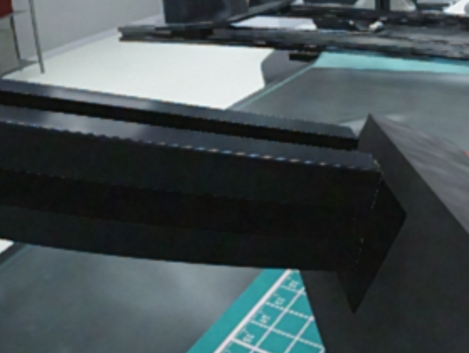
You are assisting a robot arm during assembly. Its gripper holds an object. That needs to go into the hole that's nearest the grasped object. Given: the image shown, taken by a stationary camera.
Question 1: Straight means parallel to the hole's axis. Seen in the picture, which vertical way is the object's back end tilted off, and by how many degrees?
Down, 9°

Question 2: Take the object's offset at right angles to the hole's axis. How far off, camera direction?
2 mm too close to the camera.

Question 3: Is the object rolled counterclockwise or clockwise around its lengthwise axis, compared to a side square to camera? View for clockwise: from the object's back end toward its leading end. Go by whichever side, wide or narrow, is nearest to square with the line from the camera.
Clockwise

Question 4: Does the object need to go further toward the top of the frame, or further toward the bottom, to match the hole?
Further toward the bottom

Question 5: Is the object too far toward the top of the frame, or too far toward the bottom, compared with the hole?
Too far toward the top

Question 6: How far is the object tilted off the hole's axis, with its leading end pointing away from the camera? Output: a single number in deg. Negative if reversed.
-5

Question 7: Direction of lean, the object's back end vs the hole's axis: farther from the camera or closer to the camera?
Farther

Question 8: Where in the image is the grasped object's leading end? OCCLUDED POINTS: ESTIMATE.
(351, 196)

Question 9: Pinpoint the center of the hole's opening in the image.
(360, 232)

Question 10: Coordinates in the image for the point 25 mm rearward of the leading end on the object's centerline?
(211, 182)

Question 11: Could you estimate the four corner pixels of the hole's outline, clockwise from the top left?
(367, 155), (407, 215), (353, 316), (324, 245)

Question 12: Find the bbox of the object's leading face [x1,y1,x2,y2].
[327, 125, 383, 274]

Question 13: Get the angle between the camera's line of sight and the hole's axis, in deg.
63

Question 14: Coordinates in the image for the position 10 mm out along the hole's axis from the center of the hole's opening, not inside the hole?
(311, 221)

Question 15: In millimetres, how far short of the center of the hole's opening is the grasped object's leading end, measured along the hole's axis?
5 mm

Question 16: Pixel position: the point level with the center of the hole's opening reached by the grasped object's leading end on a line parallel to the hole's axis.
(372, 202)

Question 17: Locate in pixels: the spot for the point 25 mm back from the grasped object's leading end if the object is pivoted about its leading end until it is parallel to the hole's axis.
(216, 159)
